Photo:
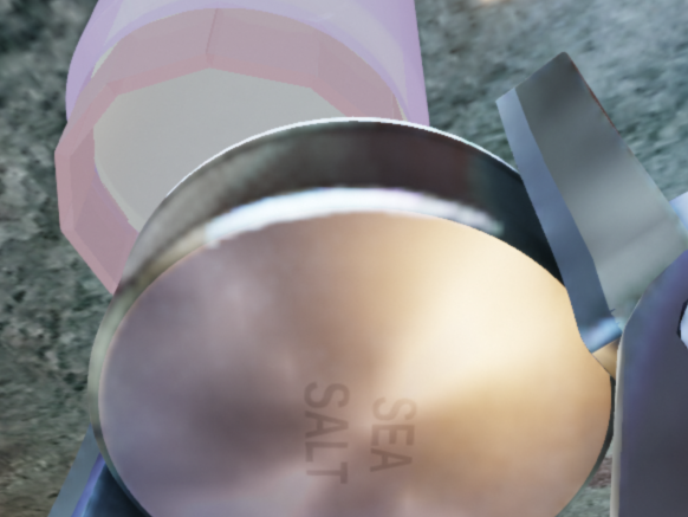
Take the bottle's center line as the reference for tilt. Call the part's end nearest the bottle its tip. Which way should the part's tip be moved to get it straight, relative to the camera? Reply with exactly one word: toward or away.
toward
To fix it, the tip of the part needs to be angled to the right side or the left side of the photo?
It needs to be angled to the left side.
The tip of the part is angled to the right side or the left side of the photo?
It is angled to the right side.
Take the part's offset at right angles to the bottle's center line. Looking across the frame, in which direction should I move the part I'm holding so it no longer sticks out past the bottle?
To the left.
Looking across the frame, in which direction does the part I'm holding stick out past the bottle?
To the right.
